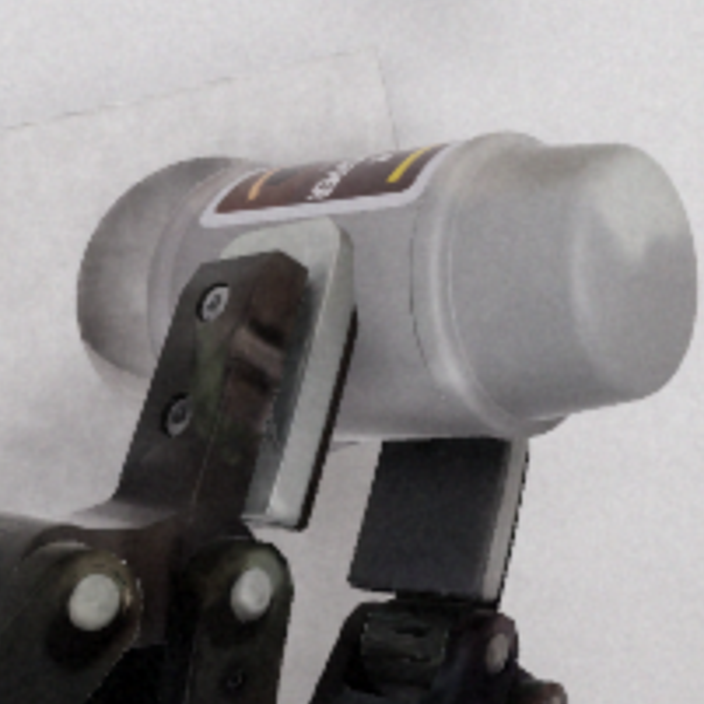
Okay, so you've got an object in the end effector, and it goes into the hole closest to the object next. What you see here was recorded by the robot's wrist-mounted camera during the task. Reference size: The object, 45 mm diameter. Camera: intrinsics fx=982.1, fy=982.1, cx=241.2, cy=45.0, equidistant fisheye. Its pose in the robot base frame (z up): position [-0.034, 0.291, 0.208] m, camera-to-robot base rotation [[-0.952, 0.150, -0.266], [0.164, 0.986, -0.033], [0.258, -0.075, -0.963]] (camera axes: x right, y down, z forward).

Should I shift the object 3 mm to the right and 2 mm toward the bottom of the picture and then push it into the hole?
Not yet. That move goes the wrong way. Tilt the object's back end 24 degrees to the left and 9 degrees toward the bottom of the picture, pivoting on its leading end. Move the object 3 mm to the left and 2 mm toward the bottom of the picture. Then guide it straight in.
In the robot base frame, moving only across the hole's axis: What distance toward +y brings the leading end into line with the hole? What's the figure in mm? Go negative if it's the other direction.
1
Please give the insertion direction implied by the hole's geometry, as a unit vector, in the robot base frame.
[0.00, 0.00, -1.00]
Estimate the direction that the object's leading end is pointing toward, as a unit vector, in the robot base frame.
[0.44, 0.09, -0.90]
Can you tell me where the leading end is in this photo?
(260, 305)
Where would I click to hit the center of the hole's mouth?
(218, 298)
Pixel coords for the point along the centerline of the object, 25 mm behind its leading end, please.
(376, 301)
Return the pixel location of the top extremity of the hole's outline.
(218, 155)
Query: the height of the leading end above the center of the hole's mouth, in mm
18
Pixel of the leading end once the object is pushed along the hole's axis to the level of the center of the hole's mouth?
(232, 287)
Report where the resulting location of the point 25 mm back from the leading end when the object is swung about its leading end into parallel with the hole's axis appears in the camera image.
(312, 338)
